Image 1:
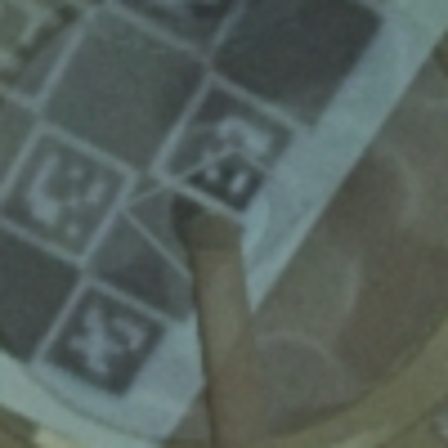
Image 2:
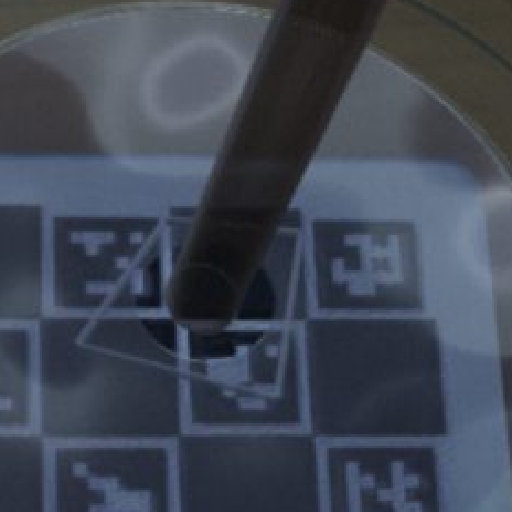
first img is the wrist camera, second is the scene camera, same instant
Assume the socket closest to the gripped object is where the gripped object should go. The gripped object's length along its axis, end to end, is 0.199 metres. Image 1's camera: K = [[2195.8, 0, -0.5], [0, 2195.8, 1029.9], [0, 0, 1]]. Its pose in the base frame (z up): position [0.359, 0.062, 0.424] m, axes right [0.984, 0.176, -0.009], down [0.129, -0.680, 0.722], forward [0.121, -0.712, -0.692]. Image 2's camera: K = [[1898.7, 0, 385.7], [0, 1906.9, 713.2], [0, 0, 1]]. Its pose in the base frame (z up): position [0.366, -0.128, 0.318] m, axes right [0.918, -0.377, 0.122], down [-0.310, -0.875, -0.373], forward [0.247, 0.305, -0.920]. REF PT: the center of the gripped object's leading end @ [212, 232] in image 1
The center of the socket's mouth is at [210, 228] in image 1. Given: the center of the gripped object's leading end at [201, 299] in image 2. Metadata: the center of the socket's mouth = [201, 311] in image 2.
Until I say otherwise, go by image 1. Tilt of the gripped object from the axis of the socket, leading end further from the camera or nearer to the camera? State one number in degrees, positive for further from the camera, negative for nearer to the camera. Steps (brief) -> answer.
Leading end at [212, 232]
30 mm back along its center line: [237, 422]
If it were straight, that would be at [229, 370]
The difference has a component of 57.0 px further from the camera
At about 8.64 px/mm, that's 57.0 / 8.64 = 6.6 mm
Its tail end leans asin(6.6 / 30) = 13° that way, so its leading end points nearer to the camera
Answer: -13
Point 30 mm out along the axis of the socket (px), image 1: [227, 365]
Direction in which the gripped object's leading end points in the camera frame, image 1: [-0.04, -0.85, 0.52]
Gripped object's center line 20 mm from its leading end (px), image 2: [254, 178]
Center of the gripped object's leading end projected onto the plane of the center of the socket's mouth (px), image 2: [201, 308]
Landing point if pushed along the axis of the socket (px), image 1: [211, 226]
